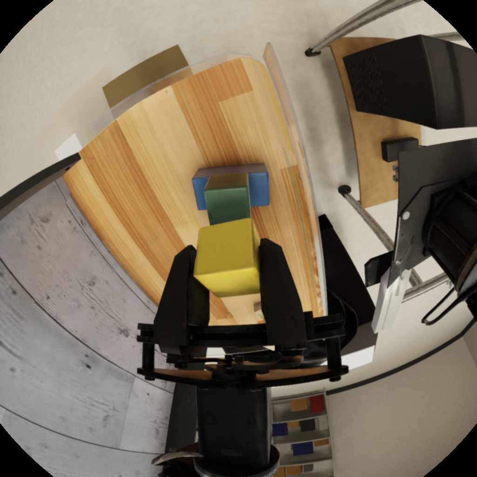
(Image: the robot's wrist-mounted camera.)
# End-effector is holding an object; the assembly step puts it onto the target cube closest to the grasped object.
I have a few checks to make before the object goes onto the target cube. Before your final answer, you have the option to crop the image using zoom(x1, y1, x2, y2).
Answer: zoom(130, 150, 310, 330)
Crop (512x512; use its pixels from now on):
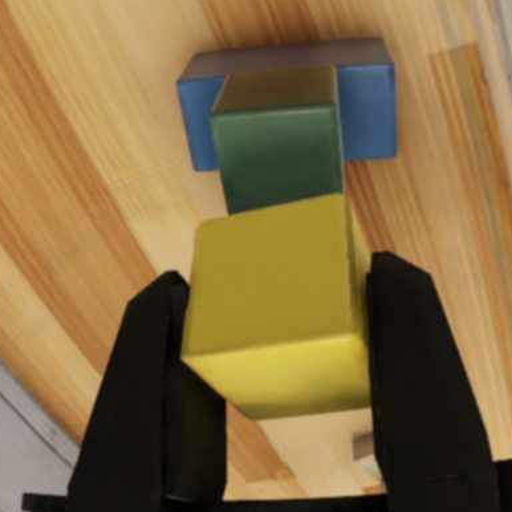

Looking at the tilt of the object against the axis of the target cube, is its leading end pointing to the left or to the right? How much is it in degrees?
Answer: 4 degrees left

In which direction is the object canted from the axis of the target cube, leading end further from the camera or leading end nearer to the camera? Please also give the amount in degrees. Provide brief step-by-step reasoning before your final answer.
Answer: If it were straight, the object would be seen about 36° from end-on
It's seen about 54° from end-on
Its tail end leans 54 - 36 = 18° further from the camera, so its leading end points nearer to the camera
Answer: 18 degrees nearer

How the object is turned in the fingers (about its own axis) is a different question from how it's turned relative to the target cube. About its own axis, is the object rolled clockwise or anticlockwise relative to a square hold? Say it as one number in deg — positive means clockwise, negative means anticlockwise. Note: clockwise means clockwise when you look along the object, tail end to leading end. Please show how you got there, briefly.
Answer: Across its leading end, its midline runs from [224, 264] to [366, 238]
Square in the fingers, that would run from [221, 260] to [368, 242]
So it's rolled about 6° anticlockwise
Answer: -6

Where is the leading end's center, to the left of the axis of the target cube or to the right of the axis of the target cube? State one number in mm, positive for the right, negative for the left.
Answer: 4.9

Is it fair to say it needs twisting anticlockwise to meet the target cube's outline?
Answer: No

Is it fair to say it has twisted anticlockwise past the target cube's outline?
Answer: Yes

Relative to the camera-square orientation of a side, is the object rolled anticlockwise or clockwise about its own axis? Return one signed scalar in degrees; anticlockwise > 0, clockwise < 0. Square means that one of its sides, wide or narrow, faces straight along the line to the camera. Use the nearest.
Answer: 18

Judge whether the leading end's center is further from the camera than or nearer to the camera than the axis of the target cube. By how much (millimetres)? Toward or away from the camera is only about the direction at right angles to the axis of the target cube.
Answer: 3.7 mm further

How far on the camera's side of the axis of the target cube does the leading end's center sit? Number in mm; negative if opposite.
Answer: -3.7

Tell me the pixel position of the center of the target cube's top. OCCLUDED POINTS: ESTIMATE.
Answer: [279, 169]

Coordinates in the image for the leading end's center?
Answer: [293, 251]

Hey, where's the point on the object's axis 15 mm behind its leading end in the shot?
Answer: [292, 317]

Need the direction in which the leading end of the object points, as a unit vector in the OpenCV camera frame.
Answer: [-0.01, -0.81, 0.59]

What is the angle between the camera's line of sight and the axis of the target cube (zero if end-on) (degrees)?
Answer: 28

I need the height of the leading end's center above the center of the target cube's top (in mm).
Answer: 27.0

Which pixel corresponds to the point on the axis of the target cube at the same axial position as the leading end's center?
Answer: [270, 233]

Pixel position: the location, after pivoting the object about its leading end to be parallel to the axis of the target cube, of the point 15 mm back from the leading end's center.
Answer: [289, 300]

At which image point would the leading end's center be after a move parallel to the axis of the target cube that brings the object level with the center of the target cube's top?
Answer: [298, 184]
